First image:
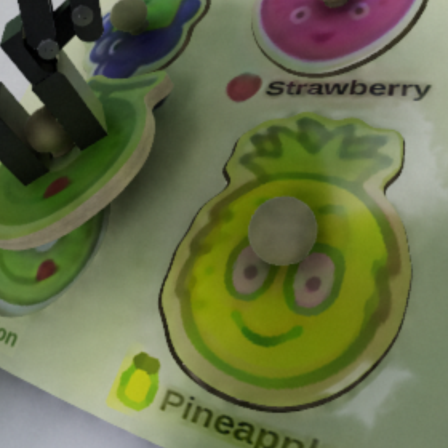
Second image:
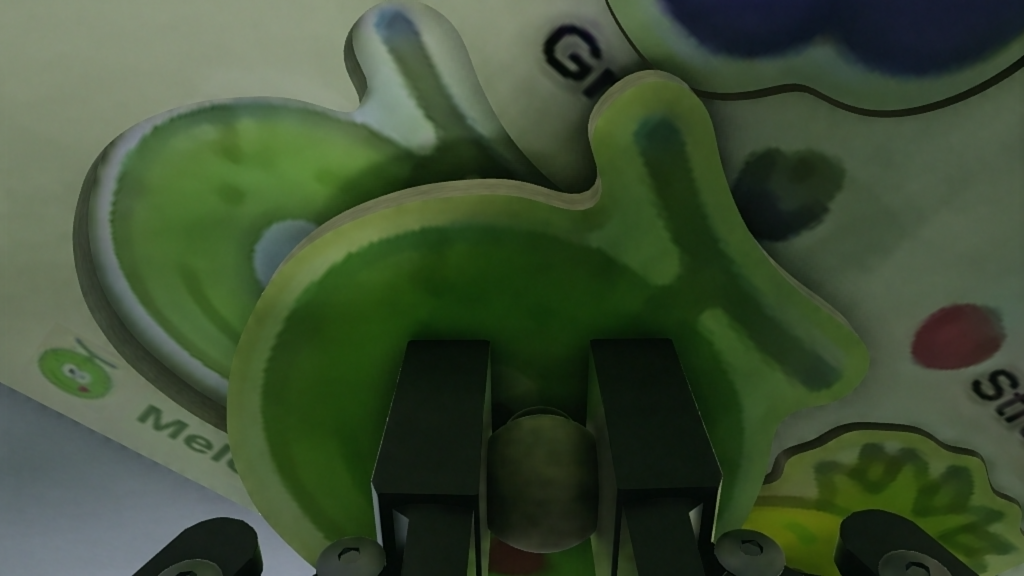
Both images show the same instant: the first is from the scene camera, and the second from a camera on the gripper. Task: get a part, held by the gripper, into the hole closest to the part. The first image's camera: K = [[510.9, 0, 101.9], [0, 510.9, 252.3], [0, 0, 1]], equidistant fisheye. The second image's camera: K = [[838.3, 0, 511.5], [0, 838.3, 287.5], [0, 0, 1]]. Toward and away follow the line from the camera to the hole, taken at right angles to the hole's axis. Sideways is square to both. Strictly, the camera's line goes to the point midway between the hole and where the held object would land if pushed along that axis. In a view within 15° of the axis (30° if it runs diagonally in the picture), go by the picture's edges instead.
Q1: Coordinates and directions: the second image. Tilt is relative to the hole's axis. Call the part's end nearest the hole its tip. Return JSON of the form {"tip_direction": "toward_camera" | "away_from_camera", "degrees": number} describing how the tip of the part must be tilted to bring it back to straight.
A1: {"tip_direction": "toward_camera", "degrees": 13}
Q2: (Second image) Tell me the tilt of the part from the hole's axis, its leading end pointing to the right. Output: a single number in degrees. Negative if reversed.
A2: -2
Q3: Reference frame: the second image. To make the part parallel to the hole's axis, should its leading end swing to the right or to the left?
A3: Right
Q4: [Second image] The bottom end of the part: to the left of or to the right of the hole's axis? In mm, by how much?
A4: 21.4 mm right
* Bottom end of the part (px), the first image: (74, 151)
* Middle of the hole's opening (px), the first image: (39, 210)
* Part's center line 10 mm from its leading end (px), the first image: (51, 123)
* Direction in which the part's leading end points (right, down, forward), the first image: [0.54, 0.61, 0.58]
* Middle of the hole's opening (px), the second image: (349, 285)
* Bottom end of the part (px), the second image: (541, 383)
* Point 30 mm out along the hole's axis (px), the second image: (268, 517)
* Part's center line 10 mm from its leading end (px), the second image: (544, 446)
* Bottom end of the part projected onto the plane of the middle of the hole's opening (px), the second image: (545, 308)
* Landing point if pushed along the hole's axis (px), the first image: (100, 174)
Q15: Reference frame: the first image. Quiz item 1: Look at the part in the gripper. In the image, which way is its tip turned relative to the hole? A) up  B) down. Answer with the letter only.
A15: B
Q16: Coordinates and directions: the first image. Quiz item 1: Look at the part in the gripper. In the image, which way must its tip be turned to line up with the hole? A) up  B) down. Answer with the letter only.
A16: A
